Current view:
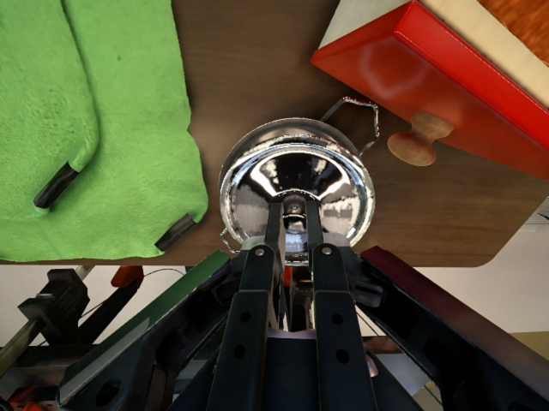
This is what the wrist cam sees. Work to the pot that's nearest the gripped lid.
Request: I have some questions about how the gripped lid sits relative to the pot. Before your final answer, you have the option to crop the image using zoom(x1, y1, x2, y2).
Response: zoom(150, 40, 420, 310)
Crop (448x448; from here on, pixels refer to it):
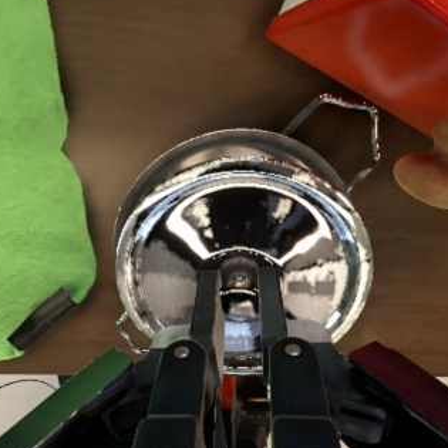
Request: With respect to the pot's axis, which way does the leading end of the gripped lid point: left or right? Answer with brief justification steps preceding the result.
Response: Leading end at x=239, y=283
10 mm back along its center line: x=239, y=298
If it were straight, that would be at x=243, y=298
The difference has a component of 3.5 px left
At about 2.72 px/mm, that's 3.5 / 2.72 = 1.3 mm
Its tail end leans asin(1.3 / 10) = 7° that way, so its leading end points right
Answer: right
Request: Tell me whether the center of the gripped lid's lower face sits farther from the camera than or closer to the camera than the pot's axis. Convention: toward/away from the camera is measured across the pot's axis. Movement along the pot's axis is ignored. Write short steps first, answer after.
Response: Leading end at x=239, y=283, pot at x=235, y=257
Gap along the axis ≈ 10.8 mm
Pushed straight on, it lands at x=236, y=269
Its miss has a component of 11.9 px farther from the camera
Scale that way ≈ 2.06 px/mm
Offset = 11.9 / 2.06 = 5.8 mm
Answer: farther
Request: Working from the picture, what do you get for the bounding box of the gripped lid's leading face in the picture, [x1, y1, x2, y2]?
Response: [116, 155, 371, 370]
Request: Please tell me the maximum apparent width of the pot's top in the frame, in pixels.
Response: 244 px
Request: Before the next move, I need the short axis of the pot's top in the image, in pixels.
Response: 215 px
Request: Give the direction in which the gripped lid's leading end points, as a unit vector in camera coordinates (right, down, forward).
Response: [0.08, -0.53, 0.84]
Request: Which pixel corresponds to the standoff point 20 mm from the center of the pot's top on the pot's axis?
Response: x=241, y=284
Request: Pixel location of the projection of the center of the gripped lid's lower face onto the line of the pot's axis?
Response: x=238, y=271
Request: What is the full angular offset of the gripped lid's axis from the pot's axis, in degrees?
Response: 8°
